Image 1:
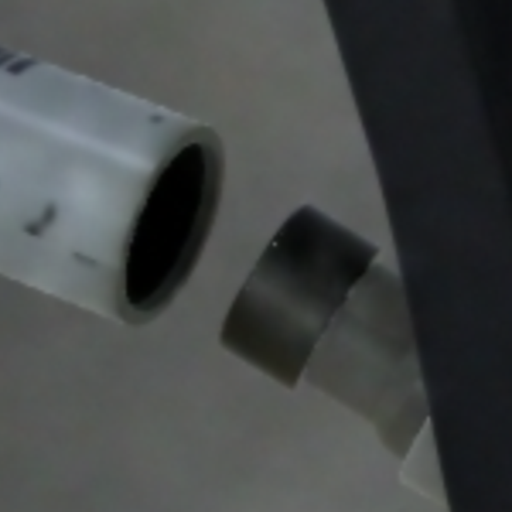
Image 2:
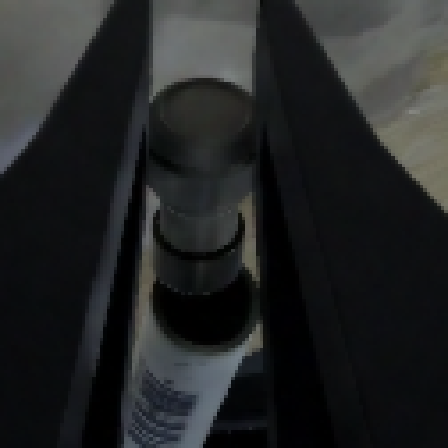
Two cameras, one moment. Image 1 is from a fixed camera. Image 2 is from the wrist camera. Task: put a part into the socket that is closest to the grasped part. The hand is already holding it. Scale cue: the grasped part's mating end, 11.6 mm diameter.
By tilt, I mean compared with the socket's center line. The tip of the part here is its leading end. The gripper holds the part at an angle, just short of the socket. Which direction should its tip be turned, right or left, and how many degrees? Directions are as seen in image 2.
Left, 11 degrees

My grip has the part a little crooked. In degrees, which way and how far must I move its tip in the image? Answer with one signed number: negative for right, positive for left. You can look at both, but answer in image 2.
11°

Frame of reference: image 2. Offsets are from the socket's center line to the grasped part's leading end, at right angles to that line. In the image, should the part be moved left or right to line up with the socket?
Right

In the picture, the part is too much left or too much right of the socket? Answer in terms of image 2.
Too much left

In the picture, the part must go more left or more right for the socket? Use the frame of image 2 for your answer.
More right

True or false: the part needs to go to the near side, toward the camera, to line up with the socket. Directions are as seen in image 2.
True

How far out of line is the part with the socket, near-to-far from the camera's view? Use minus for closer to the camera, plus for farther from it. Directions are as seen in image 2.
+1.3 mm

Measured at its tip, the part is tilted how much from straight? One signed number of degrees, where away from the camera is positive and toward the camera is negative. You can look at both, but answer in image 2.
-13°

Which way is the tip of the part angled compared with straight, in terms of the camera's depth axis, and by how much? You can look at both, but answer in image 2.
Toward the camera, 13°
